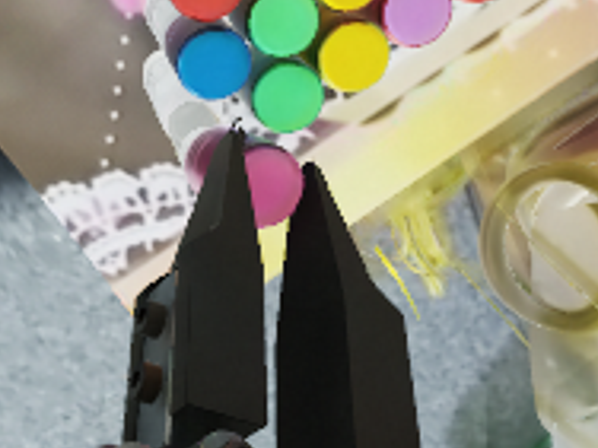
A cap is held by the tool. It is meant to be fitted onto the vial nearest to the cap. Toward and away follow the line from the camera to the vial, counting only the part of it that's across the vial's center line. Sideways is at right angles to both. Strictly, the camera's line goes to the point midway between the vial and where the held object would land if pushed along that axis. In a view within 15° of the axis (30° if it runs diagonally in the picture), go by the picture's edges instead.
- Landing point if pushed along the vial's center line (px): (216, 155)
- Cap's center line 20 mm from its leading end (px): (258, 183)
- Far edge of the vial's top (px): (219, 176)
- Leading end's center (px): (220, 162)
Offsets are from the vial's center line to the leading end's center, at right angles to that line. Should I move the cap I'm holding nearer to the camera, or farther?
I should move it nearer.
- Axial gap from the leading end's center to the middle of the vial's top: 5.2 mm
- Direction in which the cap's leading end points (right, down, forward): [-0.30, -0.11, 0.95]
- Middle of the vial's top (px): (207, 153)
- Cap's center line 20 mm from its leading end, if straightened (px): (239, 197)
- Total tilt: 13°
